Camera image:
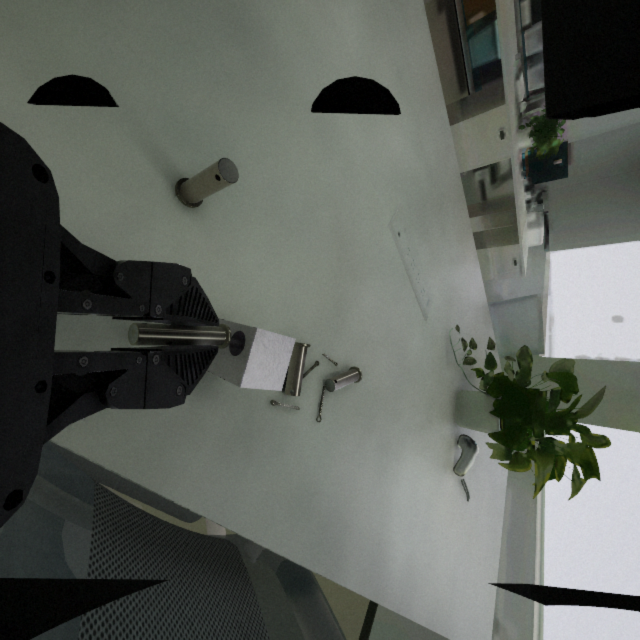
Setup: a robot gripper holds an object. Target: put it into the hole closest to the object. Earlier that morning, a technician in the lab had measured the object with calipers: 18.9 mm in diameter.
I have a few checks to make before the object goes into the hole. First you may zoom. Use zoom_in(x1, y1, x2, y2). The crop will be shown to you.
zoom_in(150, 260, 290, 400)
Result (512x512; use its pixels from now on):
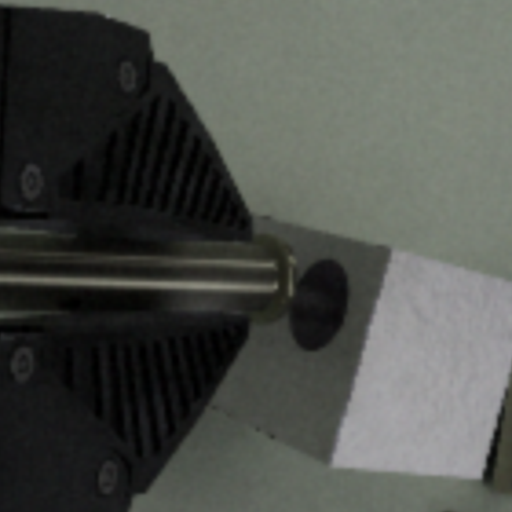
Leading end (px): (269, 278)
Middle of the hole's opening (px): (318, 304)
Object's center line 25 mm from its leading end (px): (158, 276)
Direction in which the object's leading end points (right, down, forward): [0.56, 0.06, 0.82]
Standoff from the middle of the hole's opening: 10.4 mm
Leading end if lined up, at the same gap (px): (276, 295)
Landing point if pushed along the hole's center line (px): (311, 288)

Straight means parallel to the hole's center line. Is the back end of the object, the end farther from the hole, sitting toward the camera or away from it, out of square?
Toward the camera

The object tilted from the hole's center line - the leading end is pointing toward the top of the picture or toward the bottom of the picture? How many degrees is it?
Up, 10°

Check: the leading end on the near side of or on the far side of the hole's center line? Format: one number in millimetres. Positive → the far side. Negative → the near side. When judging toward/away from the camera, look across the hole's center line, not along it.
+4.1

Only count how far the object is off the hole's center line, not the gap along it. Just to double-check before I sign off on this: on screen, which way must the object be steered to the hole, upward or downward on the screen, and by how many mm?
Downward, 3.0 mm
